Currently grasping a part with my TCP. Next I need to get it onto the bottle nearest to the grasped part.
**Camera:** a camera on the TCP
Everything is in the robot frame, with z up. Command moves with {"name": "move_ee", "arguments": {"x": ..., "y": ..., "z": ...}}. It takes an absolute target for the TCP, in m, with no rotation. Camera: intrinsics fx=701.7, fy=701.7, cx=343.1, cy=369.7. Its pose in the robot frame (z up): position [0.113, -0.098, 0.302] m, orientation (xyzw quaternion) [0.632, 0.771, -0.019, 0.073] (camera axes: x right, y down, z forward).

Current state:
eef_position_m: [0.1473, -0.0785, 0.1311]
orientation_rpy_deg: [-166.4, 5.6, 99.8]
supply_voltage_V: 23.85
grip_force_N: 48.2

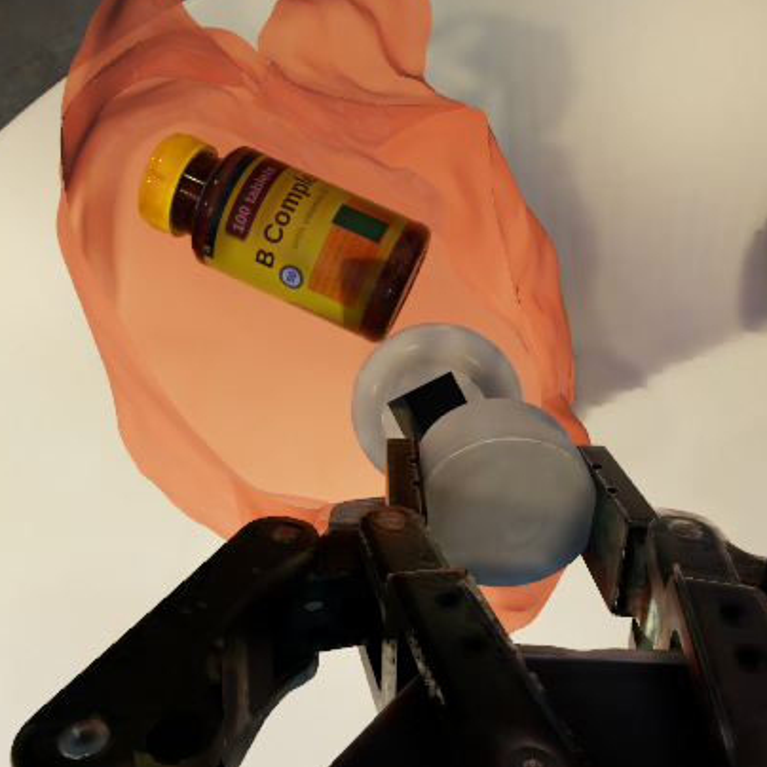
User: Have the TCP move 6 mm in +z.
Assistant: {"name": "move_ee", "arguments": {"x": 0.1473, "y": -0.0785, "z": 0.1371}}
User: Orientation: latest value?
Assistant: [-166.4, 5.6, 99.8]
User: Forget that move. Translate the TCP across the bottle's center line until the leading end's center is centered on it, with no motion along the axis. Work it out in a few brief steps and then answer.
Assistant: Now at [0.1473, -0.0785, 0.1311]
Move by [-0.0040, -0.0153, 0.0000]
x: 0.1473 - 0.0040 = 0.1433
y: -0.0785 - 0.0153 = -0.0938
z: 0.1311 + 0.0000 = 0.1311
Answer: {"name": "move_ee", "arguments": {"x": 0.1433, "y": -0.0938, "z": 0.1311}}
